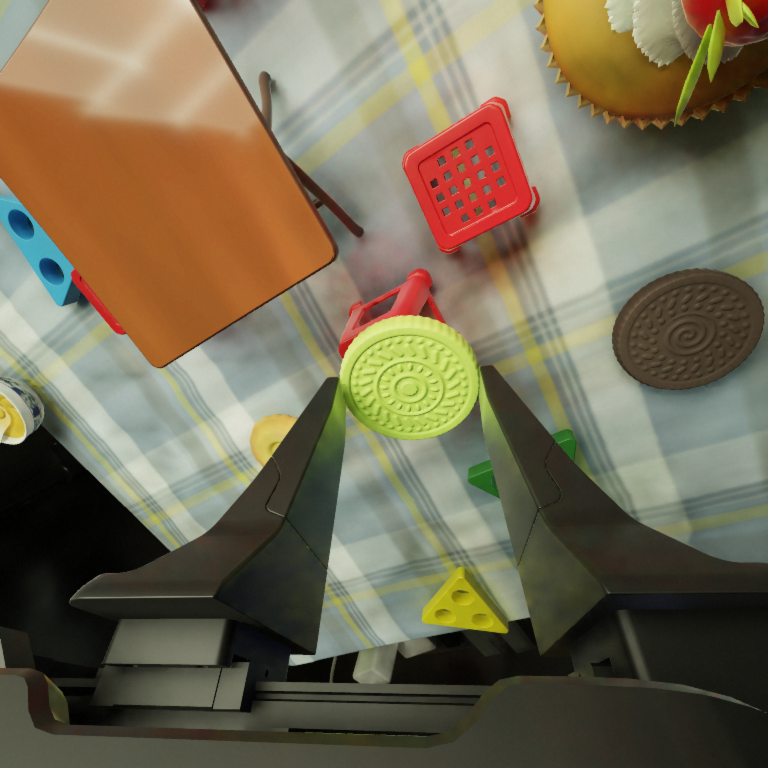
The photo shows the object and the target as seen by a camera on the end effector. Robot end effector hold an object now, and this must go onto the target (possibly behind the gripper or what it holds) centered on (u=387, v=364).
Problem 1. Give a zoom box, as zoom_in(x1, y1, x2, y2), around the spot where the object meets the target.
zoom_in(250, 270, 550, 570)
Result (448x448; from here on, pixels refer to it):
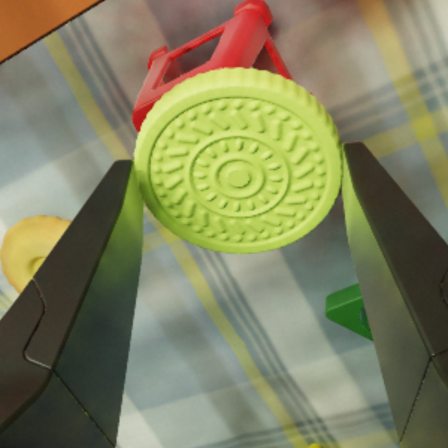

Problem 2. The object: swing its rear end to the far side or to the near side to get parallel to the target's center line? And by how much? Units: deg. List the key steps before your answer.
Leading end at (238, 158)
10 mm back along its center line: (238, 185)
If it were straight, that would be at (230, 179)
The difference has a component of 3.5 px to the far side
At about 4.26 px/mm, that's 3.5 / 4.26 = 0.8 mm
Its rear end leans asin(0.8 / 10) = 5° that way, so its leading end points to the near side
So: 5° to the near side

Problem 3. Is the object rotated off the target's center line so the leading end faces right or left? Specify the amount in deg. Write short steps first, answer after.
Leading end at (238, 158)
10 mm back along its center line: (238, 185)
If it were straight, that would be at (230, 179)
The difference has a component of 9.2 px right
At about 4.89 px/mm, that's 9.2 / 4.89 = 1.9 mm
Its rear end leans asin(1.9 / 10) = 11° that way, so its leading end points left
So: 11° left

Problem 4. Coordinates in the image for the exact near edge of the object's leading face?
(279, 71)

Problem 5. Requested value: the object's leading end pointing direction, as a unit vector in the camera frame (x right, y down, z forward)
[0.06, -0.58, 0.82]

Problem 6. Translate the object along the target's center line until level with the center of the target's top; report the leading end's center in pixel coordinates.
(243, 144)

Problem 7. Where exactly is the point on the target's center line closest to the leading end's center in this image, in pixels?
(198, 154)
